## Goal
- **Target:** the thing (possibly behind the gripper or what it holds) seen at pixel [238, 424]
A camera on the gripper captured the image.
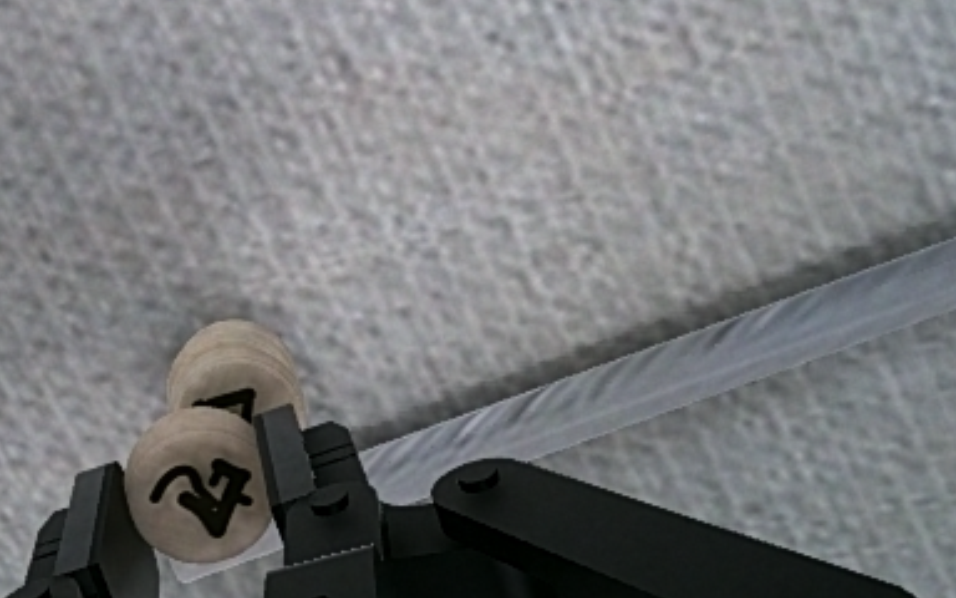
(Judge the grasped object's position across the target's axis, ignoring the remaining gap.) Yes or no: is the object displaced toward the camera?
No
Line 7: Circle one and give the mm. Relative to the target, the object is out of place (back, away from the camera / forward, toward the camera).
Back, away from the camera, 2.2 mm
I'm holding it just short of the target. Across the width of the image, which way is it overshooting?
To the left.
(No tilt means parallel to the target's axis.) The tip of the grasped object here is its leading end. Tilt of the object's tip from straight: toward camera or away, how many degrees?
Toward, 7°
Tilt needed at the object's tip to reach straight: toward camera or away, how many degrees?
Away, 7°
